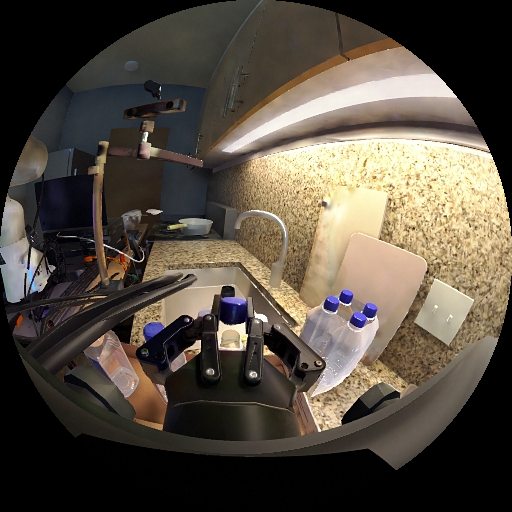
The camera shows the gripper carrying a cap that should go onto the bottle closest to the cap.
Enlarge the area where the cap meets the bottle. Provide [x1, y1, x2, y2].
[190, 290, 290, 390]
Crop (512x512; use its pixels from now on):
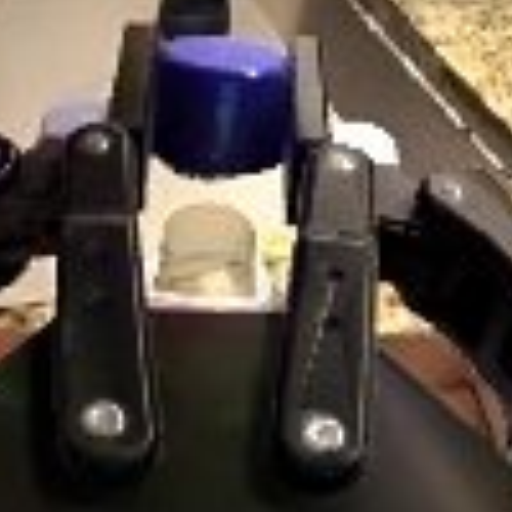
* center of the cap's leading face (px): (215, 150)
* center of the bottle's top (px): (209, 233)
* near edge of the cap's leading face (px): (213, 177)
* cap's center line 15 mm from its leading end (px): (221, 83)
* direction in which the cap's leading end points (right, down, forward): [-0.11, 0.99, -0.01]
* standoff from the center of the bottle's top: 37 mm
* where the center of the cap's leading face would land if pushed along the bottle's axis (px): (206, 267)
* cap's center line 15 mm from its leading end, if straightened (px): (220, 94)

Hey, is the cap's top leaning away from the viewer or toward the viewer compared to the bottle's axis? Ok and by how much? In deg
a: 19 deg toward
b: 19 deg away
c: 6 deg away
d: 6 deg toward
b

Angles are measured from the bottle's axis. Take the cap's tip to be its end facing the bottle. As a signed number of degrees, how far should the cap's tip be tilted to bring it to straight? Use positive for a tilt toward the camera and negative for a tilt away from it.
-19°

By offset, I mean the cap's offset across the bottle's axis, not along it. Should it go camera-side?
No.
